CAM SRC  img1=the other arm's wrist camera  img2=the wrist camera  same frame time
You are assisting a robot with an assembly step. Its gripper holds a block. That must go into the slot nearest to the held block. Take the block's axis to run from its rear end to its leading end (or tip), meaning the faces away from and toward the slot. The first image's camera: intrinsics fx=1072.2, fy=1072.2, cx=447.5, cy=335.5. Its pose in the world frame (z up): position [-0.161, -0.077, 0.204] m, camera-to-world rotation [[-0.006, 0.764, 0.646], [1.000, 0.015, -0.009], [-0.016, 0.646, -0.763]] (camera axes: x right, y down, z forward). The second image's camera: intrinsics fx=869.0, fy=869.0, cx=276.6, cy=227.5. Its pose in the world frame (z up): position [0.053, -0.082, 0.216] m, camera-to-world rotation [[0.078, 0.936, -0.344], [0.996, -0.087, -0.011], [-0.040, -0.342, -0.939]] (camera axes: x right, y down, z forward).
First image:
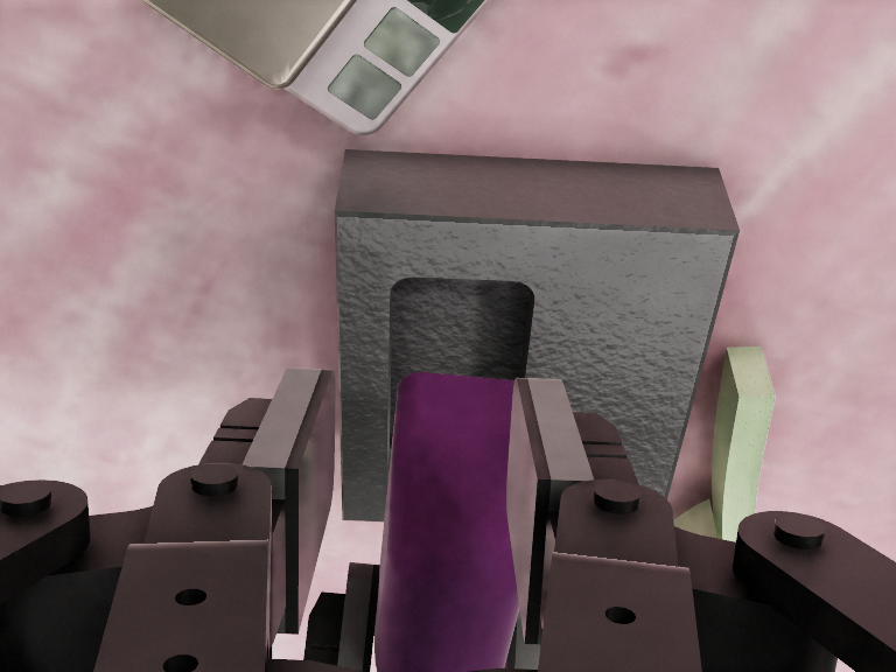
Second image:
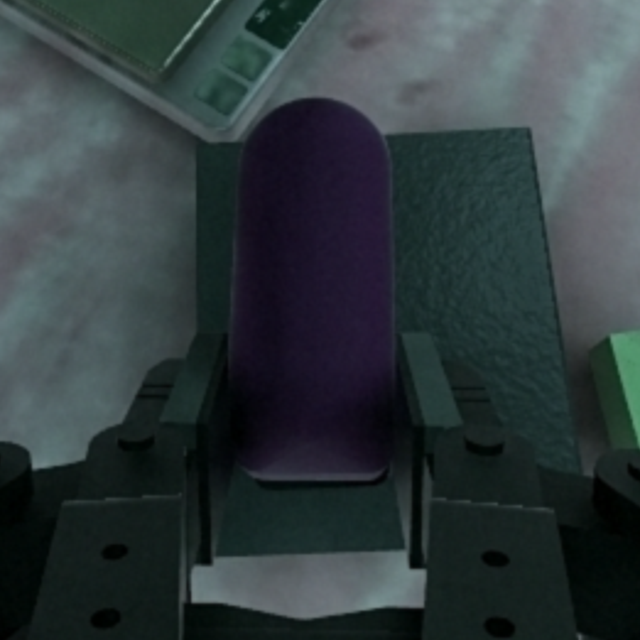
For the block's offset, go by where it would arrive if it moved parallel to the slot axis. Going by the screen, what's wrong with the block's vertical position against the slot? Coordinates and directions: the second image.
It's low
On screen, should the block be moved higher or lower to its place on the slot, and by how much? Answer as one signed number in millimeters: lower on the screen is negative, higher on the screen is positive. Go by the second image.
+1.8 mm
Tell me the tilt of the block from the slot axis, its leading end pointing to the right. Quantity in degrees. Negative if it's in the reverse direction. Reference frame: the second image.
1
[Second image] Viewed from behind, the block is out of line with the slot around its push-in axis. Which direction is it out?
Clockwise
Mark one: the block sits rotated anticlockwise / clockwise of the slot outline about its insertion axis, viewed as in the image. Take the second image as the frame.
clockwise
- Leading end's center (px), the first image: (452, 485)
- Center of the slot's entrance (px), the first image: (455, 395)
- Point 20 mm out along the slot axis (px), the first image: (454, 459)
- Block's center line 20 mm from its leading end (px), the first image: (450, 561)
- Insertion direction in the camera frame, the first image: [0.02, -0.65, 0.76]
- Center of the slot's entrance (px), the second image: (315, 332)
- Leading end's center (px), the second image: (314, 311)
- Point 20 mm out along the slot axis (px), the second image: (315, 310)
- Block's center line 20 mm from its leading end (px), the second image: (313, 281)
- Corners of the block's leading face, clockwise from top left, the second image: (249, 162), (381, 162), (389, 481), (239, 479)
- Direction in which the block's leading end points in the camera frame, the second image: [0.05, 0.35, 0.94]
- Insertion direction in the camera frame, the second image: [0.04, 0.34, 0.94]
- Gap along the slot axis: 26.0 mm
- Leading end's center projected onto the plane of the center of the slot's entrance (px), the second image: (314, 340)
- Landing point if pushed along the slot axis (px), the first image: (454, 401)
